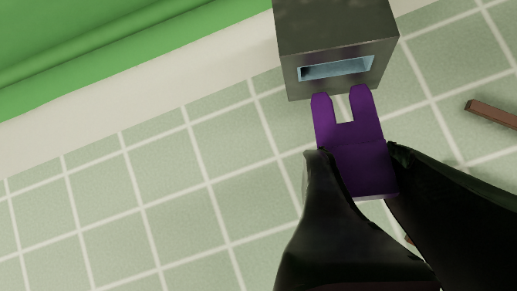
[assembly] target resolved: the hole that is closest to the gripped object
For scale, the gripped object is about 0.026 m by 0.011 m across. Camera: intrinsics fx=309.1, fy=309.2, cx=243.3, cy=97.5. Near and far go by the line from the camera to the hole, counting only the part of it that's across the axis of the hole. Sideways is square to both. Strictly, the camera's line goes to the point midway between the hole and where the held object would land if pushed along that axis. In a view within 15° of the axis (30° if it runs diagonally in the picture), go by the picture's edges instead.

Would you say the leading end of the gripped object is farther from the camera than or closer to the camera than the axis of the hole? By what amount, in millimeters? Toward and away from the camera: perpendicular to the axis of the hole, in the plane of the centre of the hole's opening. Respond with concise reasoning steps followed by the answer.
Leading end at (338, 89), hole at (334, 69)
Gap along the axis ≈ 2.1 mm
Pushed straight in, it lands at (337, 85)
Its miss has a component of 16.7 px farther from the camera
Scale that way ≈ 1.0 px/mm
Offset = 16.7 / 1.0 = 16.7 mm
=> Farther, 16.7 mm

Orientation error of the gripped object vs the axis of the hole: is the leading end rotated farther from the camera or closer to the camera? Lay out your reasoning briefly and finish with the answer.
If it were straight, the gripped object would be seen about 67° from end-on
It's seen about 63° from end-on
Its tail end leans 67 - 63 = 4° closer to the camera, so its leading end points farther from the camera
=> Farther

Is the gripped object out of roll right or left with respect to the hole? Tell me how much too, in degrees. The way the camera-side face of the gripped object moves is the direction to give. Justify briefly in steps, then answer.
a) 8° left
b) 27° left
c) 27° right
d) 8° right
Across its leading end, its midline runs from (311, 95) to (366, 84)
Matched to the hole, that would run from (311, 93) to (366, 85)
So it's rolled about 8° left
=> a

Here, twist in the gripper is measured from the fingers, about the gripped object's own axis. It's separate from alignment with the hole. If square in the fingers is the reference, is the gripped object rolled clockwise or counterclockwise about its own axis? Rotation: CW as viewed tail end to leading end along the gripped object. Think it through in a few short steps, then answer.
Across its leading end, its midline runs from (311, 95) to (366, 84)
Square in the fingers, that would run from (311, 90) to (364, 89)
So it's rolled about 21° counterclockwise
=> Counterclockwise
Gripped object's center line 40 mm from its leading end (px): (357, 180)
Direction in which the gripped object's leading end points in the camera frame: [-0.04, -0.88, 0.46]
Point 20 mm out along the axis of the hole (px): (344, 115)
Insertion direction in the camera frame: [-0.07, -0.91, 0.41]
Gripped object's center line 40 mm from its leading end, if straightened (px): (358, 181)
